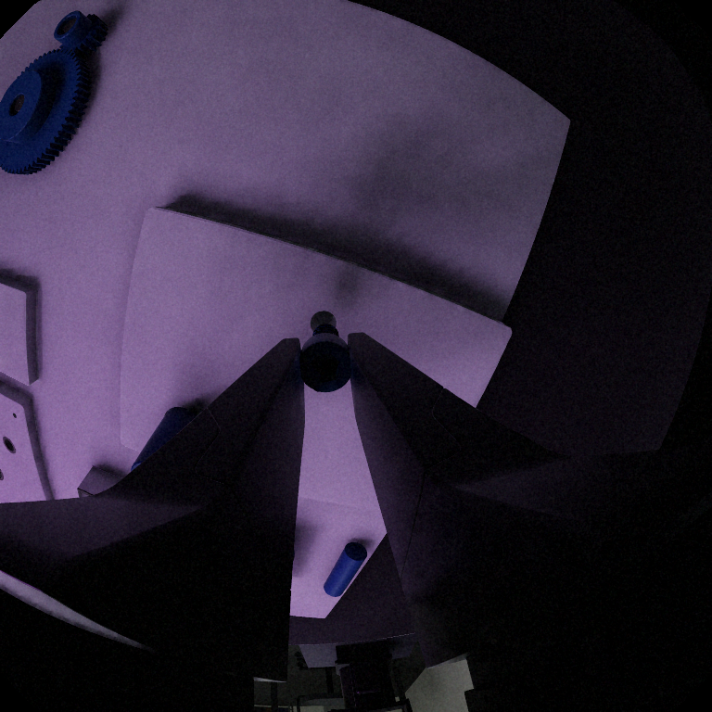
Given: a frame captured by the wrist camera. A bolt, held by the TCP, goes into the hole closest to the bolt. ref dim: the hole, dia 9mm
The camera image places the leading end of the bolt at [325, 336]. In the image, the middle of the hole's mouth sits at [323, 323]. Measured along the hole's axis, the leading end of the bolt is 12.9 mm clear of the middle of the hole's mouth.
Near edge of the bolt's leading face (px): [323, 323]
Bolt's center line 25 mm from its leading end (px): [324, 362]
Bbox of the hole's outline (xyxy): [310, 311, 336, 335]
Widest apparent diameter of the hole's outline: 26 px
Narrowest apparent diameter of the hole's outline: 25 px
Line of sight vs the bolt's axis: 14.7 degrees
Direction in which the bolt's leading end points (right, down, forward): [-0.07, -0.31, 0.95]
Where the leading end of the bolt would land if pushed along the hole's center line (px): [324, 325]
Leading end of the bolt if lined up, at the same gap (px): [325, 334]

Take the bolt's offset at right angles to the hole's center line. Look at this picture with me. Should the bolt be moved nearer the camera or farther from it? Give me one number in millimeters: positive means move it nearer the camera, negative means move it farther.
+0.6 mm

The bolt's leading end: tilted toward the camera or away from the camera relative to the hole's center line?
Away

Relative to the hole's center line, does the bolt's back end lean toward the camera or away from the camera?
Toward

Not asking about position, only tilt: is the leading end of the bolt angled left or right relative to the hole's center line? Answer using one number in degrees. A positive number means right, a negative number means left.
3.1

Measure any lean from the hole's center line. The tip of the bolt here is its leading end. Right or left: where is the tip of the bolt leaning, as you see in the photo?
right

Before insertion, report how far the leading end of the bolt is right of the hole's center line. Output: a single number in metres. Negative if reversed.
0.0001
